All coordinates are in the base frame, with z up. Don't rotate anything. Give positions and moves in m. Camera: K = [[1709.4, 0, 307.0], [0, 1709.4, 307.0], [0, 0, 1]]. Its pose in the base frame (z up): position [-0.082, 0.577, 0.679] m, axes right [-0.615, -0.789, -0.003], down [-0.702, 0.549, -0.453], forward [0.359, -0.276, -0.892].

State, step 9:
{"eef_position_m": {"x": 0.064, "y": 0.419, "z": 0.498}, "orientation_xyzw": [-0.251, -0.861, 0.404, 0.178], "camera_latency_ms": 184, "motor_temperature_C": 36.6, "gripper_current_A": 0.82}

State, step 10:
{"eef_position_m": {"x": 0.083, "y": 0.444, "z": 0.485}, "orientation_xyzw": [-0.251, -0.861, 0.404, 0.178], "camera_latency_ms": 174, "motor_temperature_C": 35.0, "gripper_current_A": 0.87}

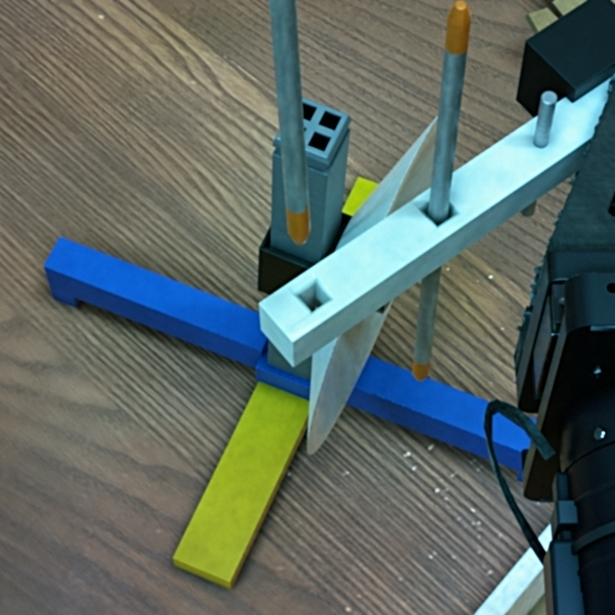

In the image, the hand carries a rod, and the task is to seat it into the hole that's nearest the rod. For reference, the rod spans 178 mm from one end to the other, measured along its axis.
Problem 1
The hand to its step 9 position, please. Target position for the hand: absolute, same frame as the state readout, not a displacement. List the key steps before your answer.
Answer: Now at {"x": 0.083, "y": 0.444, "z": 0.485}
Move by {"x": -0.019, "y": -0.025, "z": 0.013}
x: 0.083 - 0.019 = 0.064
y: 0.444 - 0.025 = 0.419
z: 0.485 + 0.013 = 0.498
Answer: {"x": 0.064, "y": 0.419, "z": 0.498}

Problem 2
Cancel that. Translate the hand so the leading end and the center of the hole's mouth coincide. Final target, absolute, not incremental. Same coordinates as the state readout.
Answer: {"x": 0.081, "y": 0.441, "z": 0.457}

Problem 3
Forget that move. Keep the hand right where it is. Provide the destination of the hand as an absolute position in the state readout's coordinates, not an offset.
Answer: {"x": 0.083, "y": 0.444, "z": 0.485}
